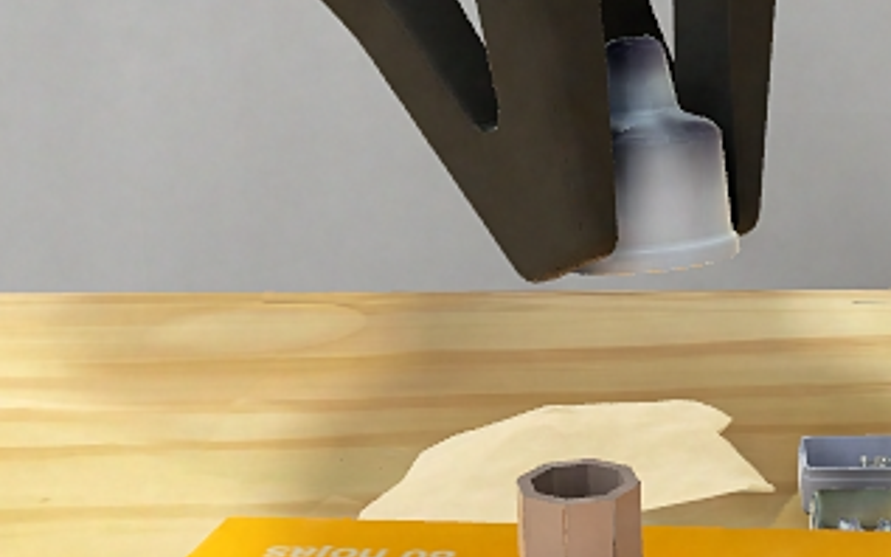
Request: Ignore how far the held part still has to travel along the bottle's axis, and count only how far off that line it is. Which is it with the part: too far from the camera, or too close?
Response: Too close to the camera, 2.4 mm.

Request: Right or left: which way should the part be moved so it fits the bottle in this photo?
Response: left

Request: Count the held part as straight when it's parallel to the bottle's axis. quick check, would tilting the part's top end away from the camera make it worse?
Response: yes

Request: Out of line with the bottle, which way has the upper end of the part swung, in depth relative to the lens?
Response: Away from the lens

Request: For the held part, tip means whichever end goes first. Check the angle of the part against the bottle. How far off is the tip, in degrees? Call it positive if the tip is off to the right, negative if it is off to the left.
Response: +5°

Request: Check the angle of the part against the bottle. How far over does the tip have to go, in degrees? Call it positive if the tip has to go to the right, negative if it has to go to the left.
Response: -5°
